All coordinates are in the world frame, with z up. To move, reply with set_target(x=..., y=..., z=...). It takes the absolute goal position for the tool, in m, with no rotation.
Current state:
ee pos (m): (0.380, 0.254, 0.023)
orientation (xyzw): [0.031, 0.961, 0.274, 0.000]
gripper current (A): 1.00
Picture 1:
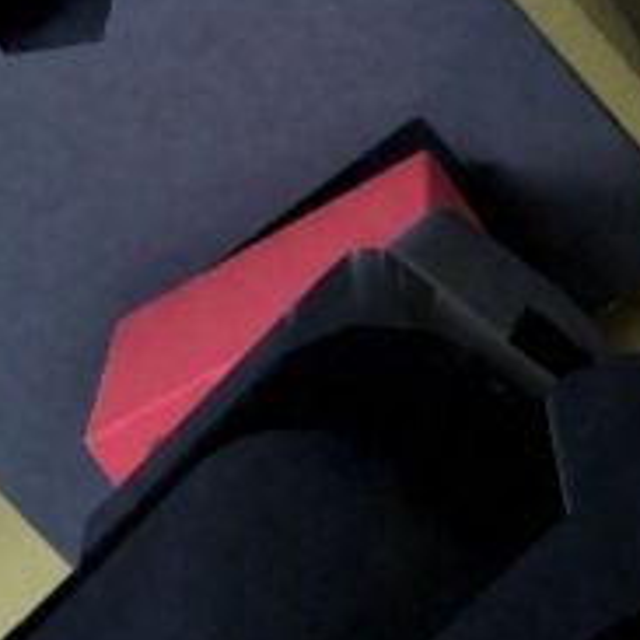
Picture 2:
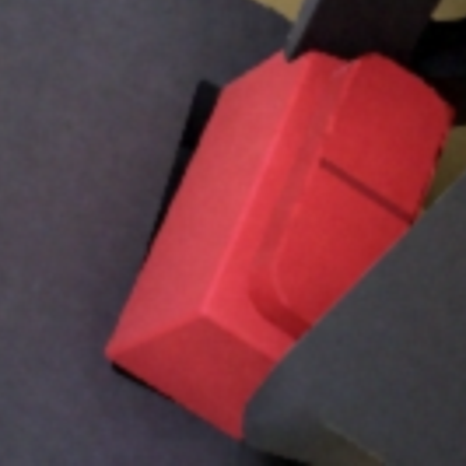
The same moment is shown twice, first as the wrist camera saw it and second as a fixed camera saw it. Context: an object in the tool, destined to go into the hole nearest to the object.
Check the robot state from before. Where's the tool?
(0.380, 0.254, 0.023)

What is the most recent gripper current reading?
1.00 A
